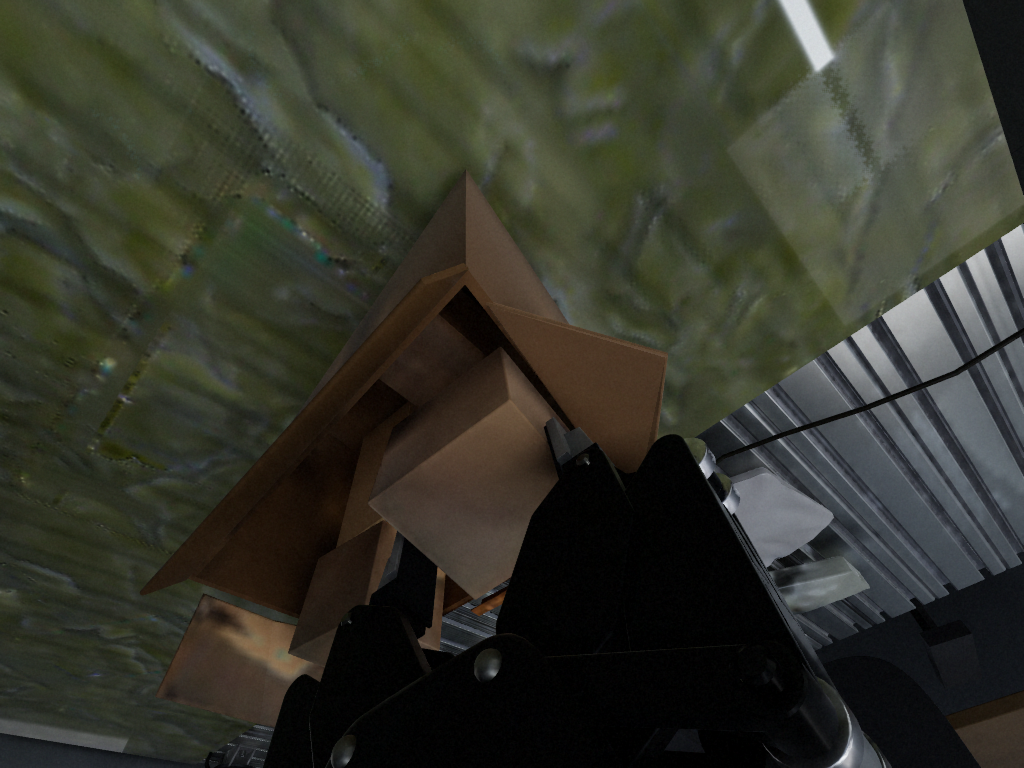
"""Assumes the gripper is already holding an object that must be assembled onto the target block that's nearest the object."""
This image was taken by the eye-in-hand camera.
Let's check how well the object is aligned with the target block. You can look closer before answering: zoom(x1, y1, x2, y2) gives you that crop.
zoom(290, 190, 720, 620)
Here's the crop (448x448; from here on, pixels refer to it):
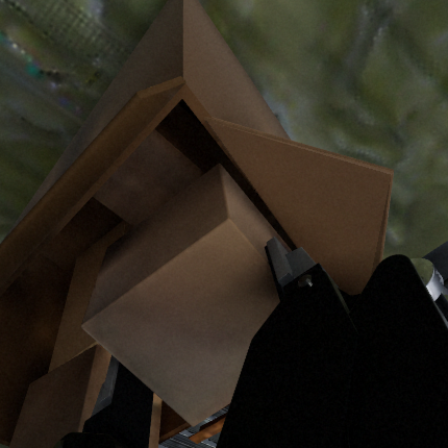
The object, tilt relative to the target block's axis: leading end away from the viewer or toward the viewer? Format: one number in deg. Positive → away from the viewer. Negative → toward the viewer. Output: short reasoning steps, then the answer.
Leading end at (205, 253)
50 mm back along its center line: (208, 323)
If it were straight, that would be at (209, 350)
The difference has a component of 22.9 px toward the viewer
At about 1.88 px/mm, that's 22.9 / 1.88 = 12.2 mm
Its rear end leans asin(12.2 / 50) = 14° that way, so its leading end points away from the viewer
So: 14
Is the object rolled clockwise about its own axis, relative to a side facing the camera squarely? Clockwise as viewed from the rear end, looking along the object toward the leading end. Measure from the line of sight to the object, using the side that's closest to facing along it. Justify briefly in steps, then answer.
Across its leading end, its midline runs from (151, 292) to (261, 213)
Square to the camera, that would run from (134, 258) to (274, 249)
So it's rolled about 36° anticlockwise
So: No
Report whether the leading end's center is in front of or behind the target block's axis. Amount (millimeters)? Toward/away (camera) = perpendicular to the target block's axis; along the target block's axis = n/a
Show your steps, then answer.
Leading end at (205, 253), target block at (150, 187)
Gap along the axis ≈ 74.6 mm
Pushed straight on, it lands at (200, 162)
Its miss has a component of 26.6 px toward the viewer
Scale that way ≈ 1.5 px/mm
Offset = 26.6 / 1.5 = 17.7 mm
So: 17.7 mm in front
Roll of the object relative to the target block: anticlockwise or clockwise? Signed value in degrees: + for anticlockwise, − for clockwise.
-5
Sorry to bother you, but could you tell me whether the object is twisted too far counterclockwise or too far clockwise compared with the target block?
Clockwise
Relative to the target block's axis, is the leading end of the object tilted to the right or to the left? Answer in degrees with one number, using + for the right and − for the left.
1
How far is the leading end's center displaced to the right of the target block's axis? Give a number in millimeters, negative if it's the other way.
27.3
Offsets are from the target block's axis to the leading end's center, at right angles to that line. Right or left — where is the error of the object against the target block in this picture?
Right
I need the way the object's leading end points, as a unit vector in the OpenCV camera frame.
[-0.08, -0.38, 0.92]
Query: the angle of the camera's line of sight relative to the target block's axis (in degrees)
35
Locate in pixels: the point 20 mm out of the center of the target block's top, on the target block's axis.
(148, 208)
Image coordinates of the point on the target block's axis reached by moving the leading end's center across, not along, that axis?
(141, 282)
